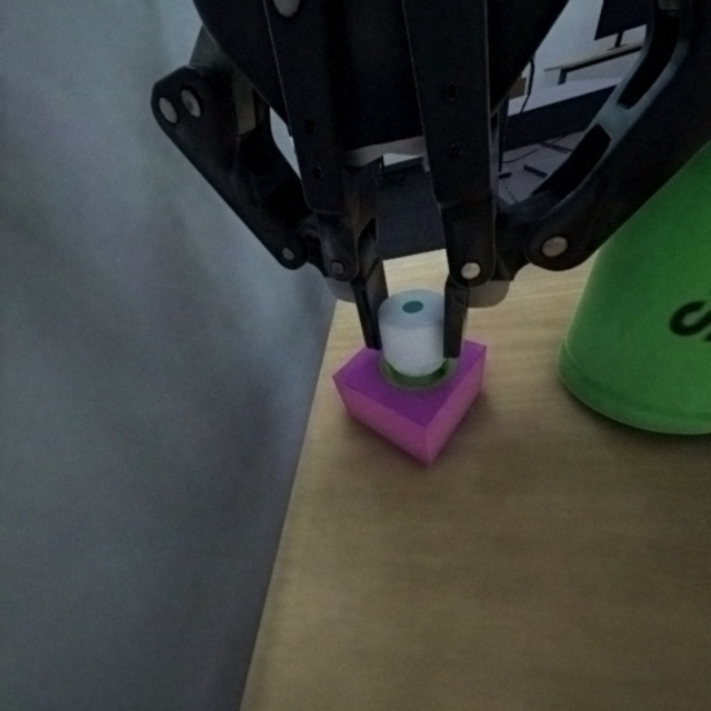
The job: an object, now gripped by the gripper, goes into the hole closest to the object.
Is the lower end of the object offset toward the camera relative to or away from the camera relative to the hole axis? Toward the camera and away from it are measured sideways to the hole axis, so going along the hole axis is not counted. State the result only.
toward
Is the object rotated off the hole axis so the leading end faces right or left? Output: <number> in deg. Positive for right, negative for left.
-1
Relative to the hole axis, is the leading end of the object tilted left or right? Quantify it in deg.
left, 1°
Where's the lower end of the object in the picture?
(416, 356)
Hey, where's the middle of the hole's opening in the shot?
(416, 360)
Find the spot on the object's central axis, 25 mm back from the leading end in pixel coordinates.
(413, 314)
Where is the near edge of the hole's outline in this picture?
(419, 384)
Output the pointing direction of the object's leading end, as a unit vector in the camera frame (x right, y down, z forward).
[0.21, 0.72, 0.66]
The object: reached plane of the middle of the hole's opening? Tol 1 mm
no
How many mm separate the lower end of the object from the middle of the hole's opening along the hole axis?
5 mm
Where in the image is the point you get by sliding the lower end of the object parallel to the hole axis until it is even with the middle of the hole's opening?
(417, 363)
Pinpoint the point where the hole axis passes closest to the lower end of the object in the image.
(416, 353)
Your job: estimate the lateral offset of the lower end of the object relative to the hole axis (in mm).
2 mm
